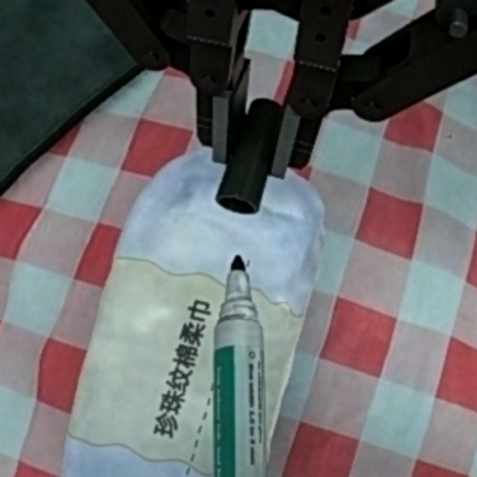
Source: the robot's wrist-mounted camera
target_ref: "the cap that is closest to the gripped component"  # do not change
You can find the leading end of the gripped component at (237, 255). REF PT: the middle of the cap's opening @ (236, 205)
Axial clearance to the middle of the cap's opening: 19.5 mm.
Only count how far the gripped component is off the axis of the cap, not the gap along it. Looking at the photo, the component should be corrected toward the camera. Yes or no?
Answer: No
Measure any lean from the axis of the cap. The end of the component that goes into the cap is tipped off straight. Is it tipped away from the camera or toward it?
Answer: away
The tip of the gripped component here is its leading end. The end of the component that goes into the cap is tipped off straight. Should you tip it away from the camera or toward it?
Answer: toward
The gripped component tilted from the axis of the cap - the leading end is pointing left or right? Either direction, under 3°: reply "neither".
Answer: Left
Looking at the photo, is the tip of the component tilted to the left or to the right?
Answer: To the left.
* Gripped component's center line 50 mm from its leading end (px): (239, 398)
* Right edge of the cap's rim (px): (254, 210)
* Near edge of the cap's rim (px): (238, 198)
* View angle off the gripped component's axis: 60°
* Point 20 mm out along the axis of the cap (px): (221, 256)
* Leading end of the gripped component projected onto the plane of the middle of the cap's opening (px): (253, 204)
